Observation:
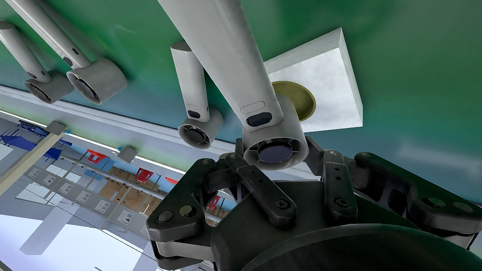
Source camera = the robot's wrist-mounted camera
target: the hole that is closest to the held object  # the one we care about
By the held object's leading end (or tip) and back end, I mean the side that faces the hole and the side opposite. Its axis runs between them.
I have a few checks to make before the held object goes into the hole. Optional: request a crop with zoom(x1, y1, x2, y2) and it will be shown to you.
zoom(190, 20, 330, 160)
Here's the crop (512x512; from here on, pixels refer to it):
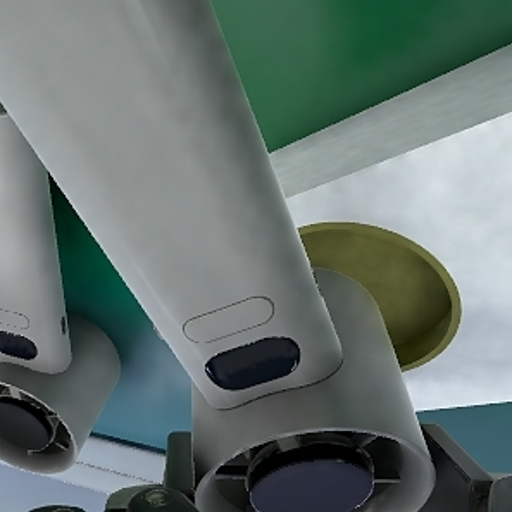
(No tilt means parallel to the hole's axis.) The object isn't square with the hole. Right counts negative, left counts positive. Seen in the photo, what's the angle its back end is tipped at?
-21°
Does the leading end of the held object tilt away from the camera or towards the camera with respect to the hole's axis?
Away
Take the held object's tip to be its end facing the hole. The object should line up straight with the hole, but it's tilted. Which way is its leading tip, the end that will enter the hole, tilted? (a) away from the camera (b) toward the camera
a
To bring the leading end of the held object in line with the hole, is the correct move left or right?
Right
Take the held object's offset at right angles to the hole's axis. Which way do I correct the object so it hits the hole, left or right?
right
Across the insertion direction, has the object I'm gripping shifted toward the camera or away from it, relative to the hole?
It has shifted away from the camera.
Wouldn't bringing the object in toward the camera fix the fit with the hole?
Yes
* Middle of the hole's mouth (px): [347, 308]
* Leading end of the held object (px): [284, 339]
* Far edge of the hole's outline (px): [325, 365]
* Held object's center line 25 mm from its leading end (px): [296, 406]
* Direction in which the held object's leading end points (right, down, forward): [-0.03, -0.79, 0.61]
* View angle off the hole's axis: 47°
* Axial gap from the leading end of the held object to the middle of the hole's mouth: 14.8 mm
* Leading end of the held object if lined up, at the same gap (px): [336, 345]
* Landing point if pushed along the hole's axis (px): [297, 303]
